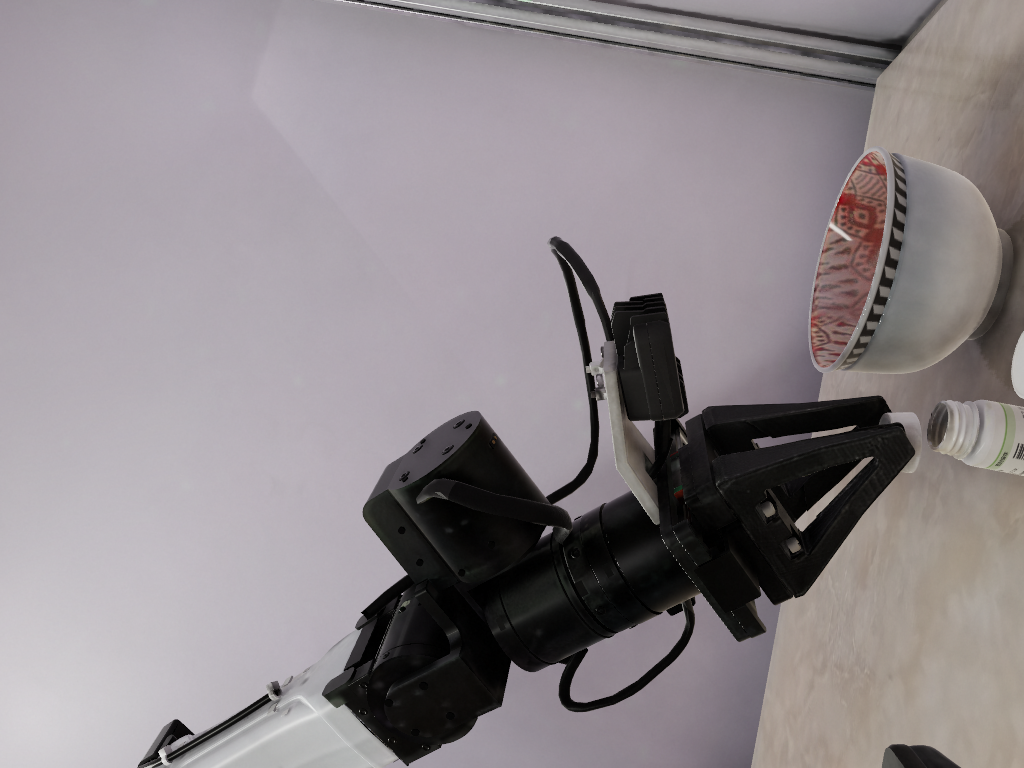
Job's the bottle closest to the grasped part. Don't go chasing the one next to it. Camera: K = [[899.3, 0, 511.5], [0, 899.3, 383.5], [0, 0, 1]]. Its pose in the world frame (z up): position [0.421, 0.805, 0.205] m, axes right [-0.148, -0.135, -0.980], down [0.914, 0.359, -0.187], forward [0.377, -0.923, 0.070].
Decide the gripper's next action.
Swing the grasped part's tail end 9° up in the image and 3° toward the camera, pivoting on its leading end. Move the grasped part 9 mm up in the image. Then guide it straight on.

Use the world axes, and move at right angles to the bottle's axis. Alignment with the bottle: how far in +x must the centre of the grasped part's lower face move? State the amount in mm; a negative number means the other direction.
-8

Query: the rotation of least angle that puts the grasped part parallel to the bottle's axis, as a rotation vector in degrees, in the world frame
[1, -9, 0]

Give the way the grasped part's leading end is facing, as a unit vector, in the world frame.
[-0.16, -0.01, -0.99]
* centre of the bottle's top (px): [937, 425]
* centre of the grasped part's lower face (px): [912, 442]
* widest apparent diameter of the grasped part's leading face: 60 px
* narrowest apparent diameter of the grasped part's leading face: 20 px
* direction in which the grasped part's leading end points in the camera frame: [0.99, 0.03, -0.12]
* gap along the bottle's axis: 9 mm
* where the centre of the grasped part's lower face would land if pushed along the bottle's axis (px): [933, 446]
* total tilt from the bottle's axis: 9°
